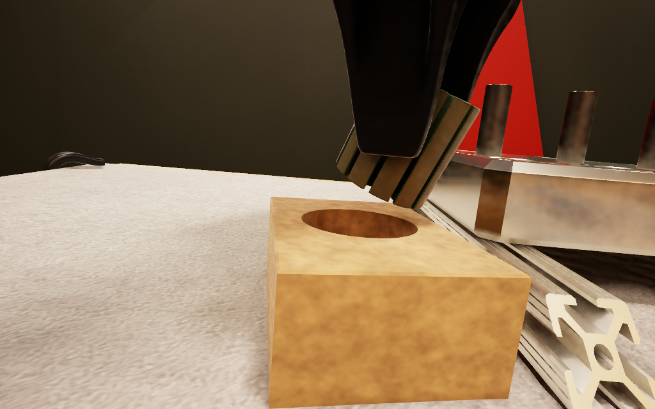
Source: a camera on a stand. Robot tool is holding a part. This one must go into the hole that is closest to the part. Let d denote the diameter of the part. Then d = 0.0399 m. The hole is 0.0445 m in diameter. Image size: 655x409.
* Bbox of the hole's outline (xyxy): [301, 209, 417, 238]

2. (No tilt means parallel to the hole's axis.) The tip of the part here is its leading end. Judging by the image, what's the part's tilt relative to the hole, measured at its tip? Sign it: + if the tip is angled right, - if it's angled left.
-21°

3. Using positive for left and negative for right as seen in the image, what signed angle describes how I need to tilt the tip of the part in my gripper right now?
-21°

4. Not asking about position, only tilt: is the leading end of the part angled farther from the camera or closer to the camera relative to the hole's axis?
Farther
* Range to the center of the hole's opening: 14.5 cm
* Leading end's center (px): (379, 182)
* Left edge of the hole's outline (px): (302, 215)

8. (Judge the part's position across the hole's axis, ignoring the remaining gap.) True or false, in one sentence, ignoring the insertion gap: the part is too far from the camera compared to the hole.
True, it is too far from the camera.

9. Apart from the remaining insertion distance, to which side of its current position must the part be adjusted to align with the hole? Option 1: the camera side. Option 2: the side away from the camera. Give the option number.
1
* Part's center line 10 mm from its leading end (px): (390, 161)
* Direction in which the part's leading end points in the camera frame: [-0.41, 0.84, 0.36]
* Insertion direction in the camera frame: [-0.08, 0.98, 0.19]
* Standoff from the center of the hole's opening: 14 mm
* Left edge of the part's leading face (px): (335, 161)
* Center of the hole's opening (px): (358, 221)
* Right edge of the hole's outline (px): (417, 228)
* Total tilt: 23 degrees
